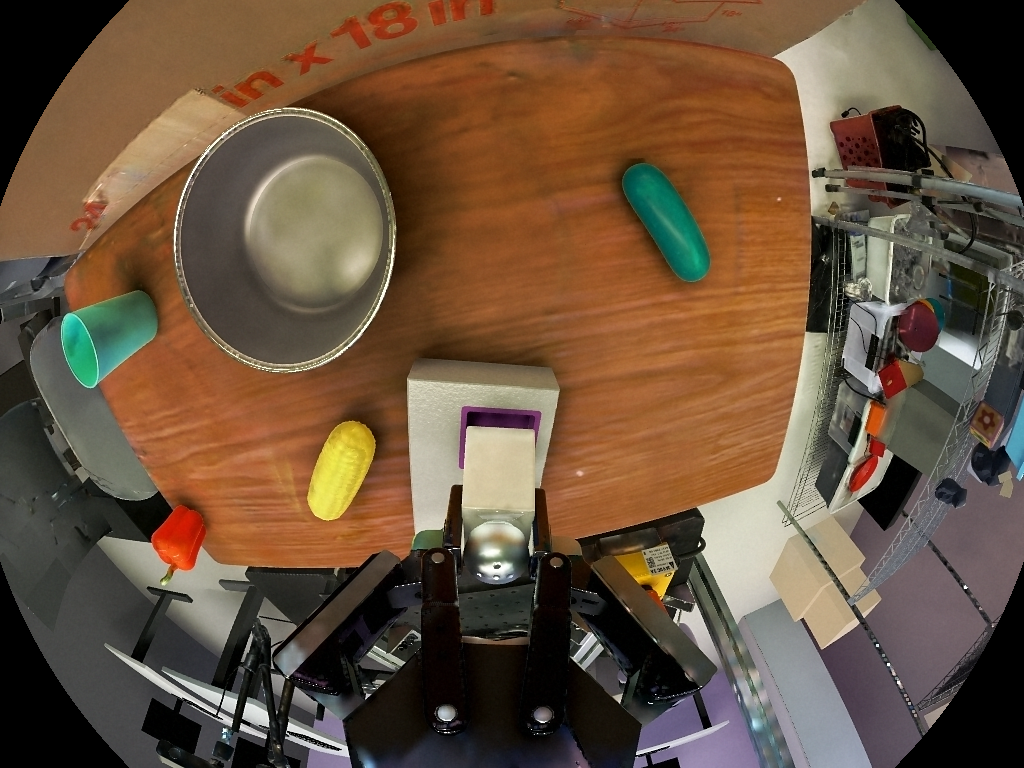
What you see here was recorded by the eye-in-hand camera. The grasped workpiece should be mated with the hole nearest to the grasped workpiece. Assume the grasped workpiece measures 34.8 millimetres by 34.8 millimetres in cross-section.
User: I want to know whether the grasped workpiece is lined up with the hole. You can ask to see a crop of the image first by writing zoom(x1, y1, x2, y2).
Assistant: zoom(380, 290, 670, 580)
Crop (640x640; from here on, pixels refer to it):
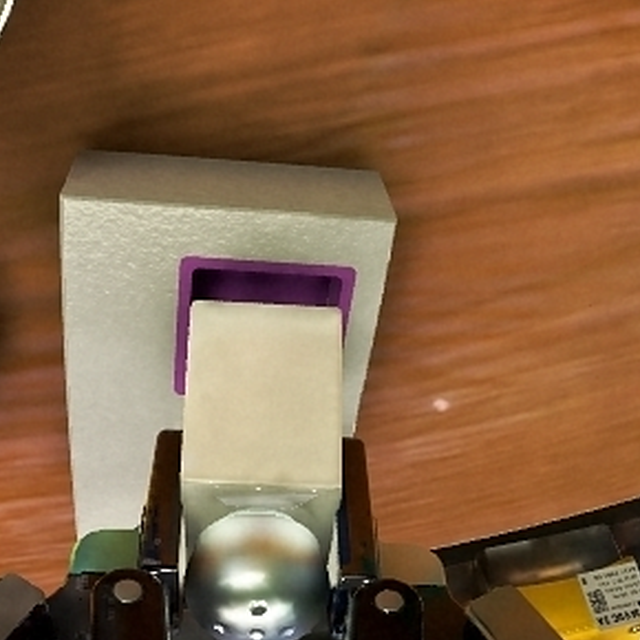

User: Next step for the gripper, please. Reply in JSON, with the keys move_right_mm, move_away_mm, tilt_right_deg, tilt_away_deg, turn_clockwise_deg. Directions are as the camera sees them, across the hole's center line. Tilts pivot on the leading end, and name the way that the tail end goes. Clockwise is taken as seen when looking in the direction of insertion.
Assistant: {"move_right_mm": 0.0, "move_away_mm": -2.2, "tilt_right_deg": 3, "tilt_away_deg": 2, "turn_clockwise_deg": 3}

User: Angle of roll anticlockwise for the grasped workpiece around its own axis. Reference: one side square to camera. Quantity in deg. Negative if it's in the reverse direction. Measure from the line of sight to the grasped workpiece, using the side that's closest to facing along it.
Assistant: -1

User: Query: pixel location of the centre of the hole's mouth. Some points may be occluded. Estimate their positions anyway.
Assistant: (261, 334)

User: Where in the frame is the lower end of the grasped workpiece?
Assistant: (263, 363)

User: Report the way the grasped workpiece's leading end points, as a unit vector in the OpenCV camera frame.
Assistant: [-0.01, -0.43, 0.90]

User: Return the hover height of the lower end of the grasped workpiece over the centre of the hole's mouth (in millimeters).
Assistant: 8.9

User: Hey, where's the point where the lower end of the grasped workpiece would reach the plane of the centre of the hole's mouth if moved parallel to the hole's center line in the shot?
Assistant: (261, 341)

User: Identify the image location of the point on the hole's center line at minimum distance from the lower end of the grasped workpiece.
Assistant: (262, 355)

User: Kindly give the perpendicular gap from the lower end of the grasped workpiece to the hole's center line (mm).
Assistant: 2.2
